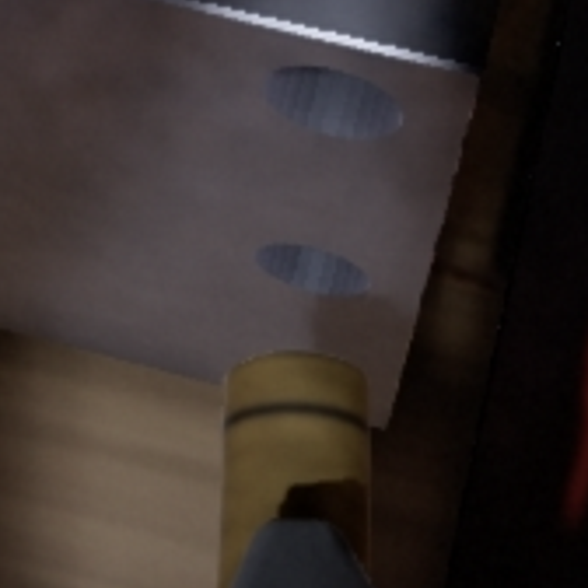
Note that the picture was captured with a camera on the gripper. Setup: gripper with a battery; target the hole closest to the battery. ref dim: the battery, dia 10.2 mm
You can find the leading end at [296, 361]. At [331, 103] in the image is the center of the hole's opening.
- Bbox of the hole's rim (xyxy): [261, 65, 403, 138]
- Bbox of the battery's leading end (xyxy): [225, 333, 366, 387]
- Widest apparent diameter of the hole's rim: 145 px
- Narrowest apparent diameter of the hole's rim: 65 px
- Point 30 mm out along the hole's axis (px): [228, 483]
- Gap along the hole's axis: 20.0 mm
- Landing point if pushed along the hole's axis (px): [359, 117]
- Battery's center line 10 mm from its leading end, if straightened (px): [260, 497]
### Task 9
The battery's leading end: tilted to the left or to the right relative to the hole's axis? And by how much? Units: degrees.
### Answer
Left, 13°
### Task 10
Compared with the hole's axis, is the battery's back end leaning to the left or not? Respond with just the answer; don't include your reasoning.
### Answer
No
